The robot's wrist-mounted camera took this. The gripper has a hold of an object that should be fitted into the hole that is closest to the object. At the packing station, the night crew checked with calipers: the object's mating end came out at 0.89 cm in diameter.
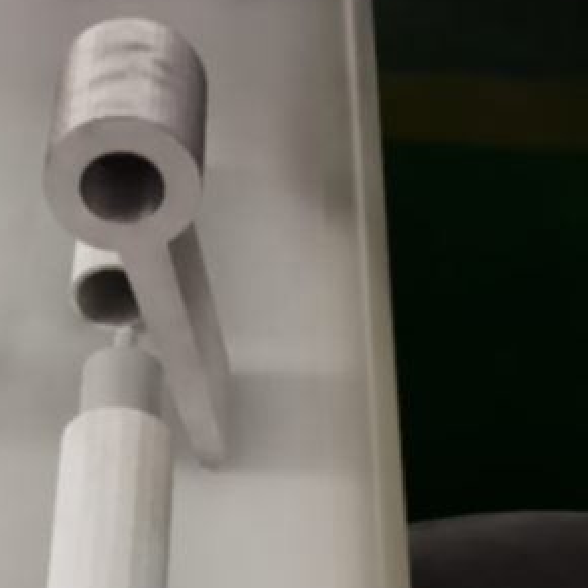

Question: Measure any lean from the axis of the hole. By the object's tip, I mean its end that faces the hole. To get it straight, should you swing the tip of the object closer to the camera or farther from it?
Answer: farther

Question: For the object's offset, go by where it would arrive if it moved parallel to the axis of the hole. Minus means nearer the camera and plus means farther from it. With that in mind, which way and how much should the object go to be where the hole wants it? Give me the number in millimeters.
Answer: -2.0 mm

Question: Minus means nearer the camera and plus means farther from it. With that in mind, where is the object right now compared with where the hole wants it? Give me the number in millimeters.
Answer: +2.0 mm

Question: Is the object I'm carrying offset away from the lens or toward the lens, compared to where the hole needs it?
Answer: It's offset away from the lens.

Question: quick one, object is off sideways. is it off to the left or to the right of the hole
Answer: to the right

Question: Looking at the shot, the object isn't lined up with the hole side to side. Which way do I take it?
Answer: Left
